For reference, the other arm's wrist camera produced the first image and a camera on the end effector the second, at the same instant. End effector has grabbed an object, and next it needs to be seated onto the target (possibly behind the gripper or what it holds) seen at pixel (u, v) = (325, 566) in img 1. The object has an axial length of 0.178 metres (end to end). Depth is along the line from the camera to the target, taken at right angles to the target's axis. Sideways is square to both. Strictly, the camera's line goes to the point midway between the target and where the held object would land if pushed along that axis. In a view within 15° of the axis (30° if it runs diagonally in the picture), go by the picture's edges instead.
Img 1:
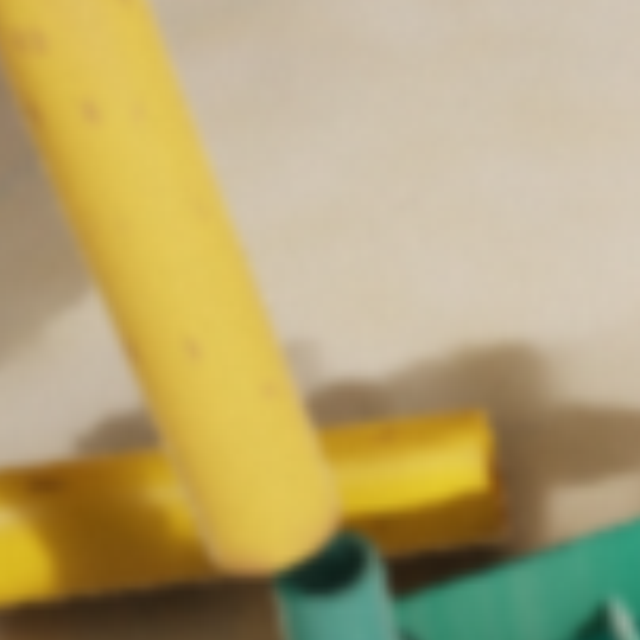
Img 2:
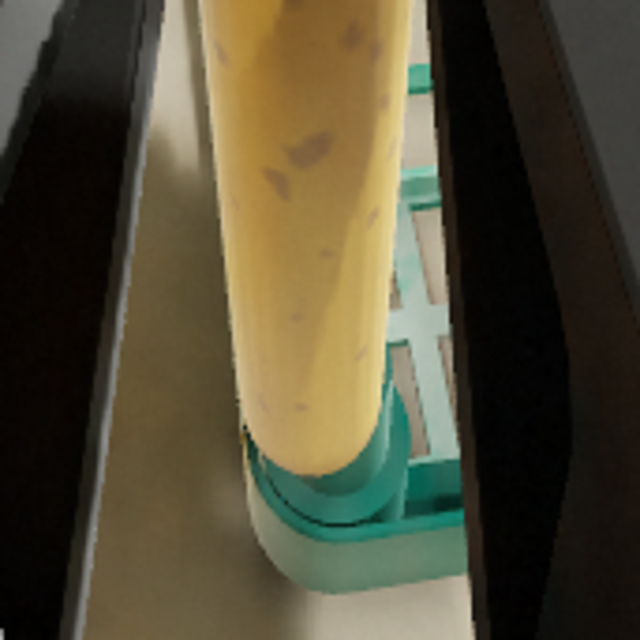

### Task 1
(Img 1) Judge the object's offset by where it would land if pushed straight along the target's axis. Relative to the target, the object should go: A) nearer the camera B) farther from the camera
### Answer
A

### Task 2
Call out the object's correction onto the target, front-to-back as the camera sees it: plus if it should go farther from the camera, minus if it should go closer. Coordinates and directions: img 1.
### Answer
-5 mm

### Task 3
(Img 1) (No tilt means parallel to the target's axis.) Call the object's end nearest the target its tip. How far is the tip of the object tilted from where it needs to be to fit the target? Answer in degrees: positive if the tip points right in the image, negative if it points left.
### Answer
+7°

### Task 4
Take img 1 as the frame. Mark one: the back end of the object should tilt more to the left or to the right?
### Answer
right

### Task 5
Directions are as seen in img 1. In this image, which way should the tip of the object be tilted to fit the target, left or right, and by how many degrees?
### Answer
Left, 7 degrees

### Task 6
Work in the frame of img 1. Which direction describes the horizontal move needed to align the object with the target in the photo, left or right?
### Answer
Right
